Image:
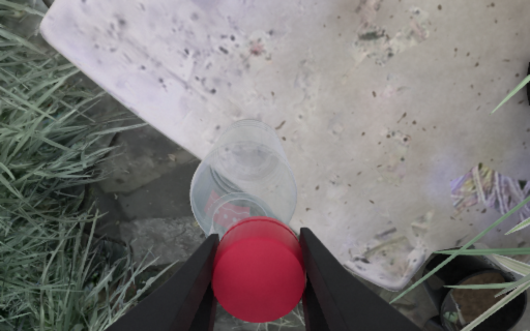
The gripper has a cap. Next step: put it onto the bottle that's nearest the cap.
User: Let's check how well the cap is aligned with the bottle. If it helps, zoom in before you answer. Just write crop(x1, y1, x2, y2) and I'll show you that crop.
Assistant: crop(150, 131, 350, 331)
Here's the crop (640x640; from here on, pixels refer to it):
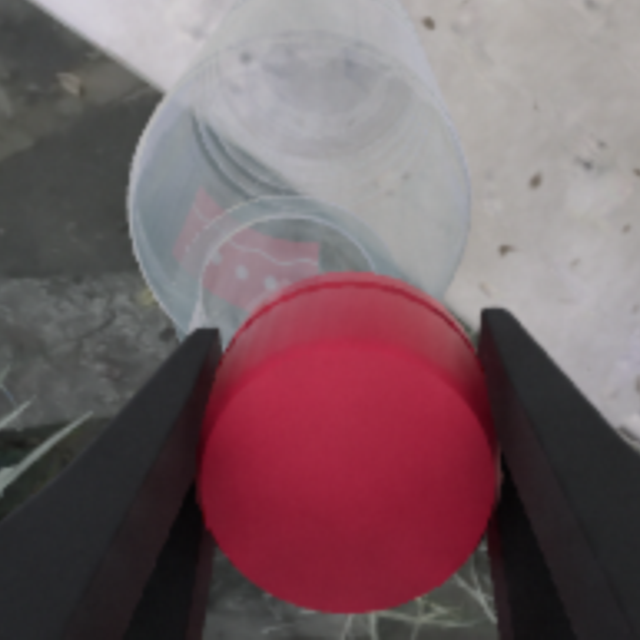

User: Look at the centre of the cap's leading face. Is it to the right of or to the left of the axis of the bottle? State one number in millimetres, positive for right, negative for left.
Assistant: 8.6

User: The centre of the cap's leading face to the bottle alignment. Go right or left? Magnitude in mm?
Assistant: Left, 8.6 mm

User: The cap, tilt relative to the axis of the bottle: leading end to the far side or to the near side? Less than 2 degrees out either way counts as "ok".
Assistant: Far side

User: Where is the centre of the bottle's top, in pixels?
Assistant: (281, 366)

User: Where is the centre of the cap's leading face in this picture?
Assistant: (350, 397)

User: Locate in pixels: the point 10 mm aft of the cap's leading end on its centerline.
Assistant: (349, 443)

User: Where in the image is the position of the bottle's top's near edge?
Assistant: (285, 273)

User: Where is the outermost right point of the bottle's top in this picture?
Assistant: (381, 370)

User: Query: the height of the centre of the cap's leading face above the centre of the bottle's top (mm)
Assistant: 7.0 mm

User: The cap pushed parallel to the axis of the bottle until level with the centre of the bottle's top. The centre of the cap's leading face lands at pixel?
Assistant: (350, 366)
